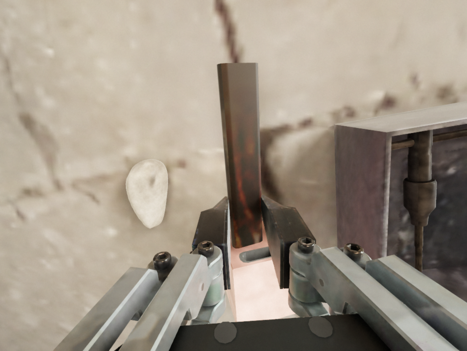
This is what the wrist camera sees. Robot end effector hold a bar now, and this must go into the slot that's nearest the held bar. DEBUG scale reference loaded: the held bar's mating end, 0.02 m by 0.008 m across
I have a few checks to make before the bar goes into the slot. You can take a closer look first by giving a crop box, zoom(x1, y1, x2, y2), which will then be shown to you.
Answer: zoom(160, 120, 340, 300)
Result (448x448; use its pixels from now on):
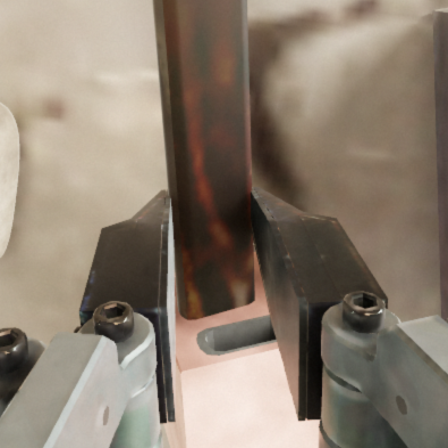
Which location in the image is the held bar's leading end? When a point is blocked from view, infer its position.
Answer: (216, 303)
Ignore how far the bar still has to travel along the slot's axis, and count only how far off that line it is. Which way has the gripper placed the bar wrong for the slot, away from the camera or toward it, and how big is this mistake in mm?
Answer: Away from the camera, 6 mm.
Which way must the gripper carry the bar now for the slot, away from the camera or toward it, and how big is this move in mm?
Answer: Toward the camera, 6 mm.
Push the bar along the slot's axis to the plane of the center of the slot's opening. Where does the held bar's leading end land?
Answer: (217, 318)
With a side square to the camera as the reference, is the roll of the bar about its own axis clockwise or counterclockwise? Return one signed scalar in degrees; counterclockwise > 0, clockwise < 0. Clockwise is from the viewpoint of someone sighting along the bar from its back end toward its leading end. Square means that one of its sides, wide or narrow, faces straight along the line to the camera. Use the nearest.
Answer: 21
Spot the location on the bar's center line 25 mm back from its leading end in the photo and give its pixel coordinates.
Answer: (212, 214)
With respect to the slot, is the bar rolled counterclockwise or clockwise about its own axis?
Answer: counterclockwise
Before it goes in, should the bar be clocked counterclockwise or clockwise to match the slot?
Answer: clockwise
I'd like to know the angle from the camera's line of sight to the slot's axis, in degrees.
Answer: 54
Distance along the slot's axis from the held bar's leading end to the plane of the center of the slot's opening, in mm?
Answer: 4 mm
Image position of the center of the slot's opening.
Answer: (247, 333)
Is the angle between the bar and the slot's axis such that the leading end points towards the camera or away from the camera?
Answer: away
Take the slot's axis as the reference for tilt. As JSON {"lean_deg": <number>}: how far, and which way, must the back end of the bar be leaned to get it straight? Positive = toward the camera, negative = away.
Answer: {"lean_deg": -3}
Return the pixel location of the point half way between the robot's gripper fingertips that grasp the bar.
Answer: (209, 198)
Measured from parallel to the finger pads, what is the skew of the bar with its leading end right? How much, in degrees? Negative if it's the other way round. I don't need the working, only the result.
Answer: 1
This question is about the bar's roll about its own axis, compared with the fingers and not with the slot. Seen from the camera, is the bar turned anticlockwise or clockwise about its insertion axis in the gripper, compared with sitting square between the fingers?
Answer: Anticlockwise
